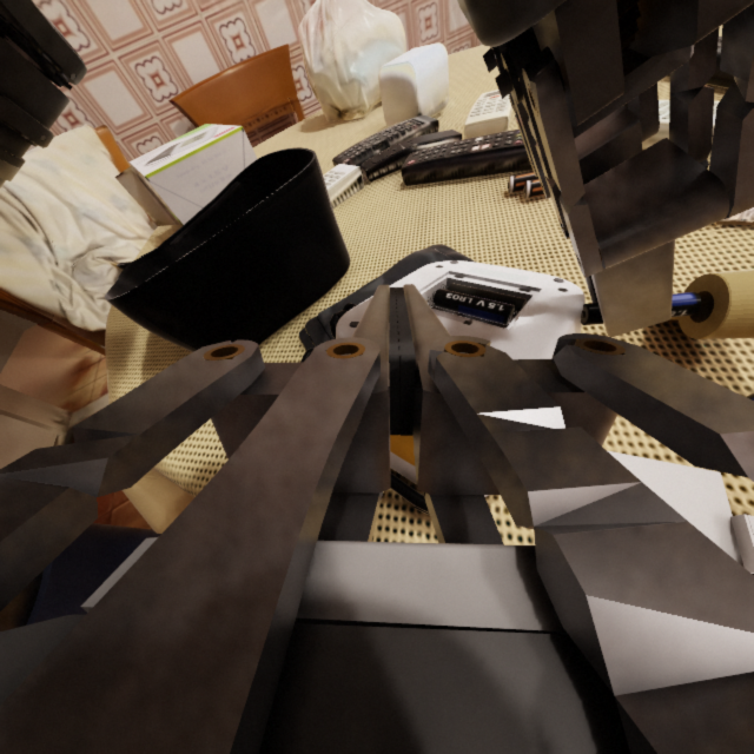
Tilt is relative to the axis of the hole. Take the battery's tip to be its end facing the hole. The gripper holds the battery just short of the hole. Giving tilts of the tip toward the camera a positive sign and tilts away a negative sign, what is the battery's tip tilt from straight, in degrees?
-5°
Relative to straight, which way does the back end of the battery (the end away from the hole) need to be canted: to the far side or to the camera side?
Far side
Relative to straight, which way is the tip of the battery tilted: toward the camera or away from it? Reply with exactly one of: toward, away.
away
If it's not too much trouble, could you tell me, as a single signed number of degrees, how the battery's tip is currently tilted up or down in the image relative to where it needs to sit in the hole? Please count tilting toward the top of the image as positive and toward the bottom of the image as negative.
+3°
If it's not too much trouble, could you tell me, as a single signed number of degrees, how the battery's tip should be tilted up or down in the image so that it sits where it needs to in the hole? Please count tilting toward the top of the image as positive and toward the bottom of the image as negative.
-3°
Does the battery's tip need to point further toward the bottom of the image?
Yes
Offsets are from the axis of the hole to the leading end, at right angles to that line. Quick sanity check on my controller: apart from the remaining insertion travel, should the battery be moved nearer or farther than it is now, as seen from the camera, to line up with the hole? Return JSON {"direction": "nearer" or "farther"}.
{"direction": "farther"}
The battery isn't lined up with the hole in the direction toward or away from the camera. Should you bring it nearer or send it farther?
Farther
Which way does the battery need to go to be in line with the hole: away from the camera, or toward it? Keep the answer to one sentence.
It needs to go away from the camera.
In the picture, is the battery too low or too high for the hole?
It's too high in the picture.
